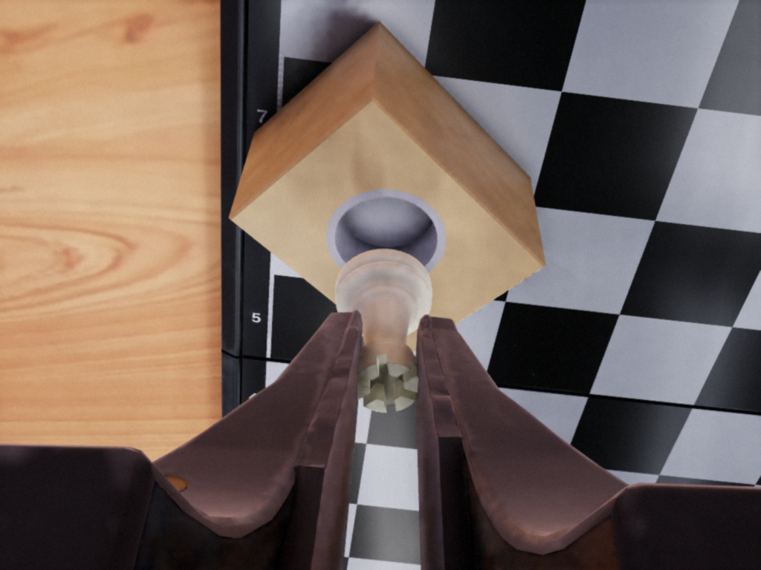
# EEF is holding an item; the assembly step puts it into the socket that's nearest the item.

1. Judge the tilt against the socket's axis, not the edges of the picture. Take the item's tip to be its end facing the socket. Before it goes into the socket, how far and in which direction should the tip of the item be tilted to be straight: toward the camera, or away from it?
3° toward the camera
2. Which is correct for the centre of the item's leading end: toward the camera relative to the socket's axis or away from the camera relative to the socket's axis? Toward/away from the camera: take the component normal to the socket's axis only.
Toward
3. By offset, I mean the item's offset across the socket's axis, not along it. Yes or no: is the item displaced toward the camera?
Yes
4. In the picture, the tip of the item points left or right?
left
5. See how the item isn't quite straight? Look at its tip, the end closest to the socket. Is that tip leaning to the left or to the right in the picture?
Left
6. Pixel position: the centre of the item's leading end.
[383, 287]
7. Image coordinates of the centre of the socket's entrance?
[386, 239]
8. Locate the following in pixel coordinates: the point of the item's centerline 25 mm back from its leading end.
[386, 378]
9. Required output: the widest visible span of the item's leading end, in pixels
96 px
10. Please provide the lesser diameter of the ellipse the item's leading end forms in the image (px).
77 px
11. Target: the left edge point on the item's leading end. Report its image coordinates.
[335, 286]
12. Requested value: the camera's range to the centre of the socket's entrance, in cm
18.4 cm
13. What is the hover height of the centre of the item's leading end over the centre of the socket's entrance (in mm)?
21 mm
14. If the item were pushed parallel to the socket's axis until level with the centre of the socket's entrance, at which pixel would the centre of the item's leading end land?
[387, 221]
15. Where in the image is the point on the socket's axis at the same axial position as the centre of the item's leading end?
[382, 306]
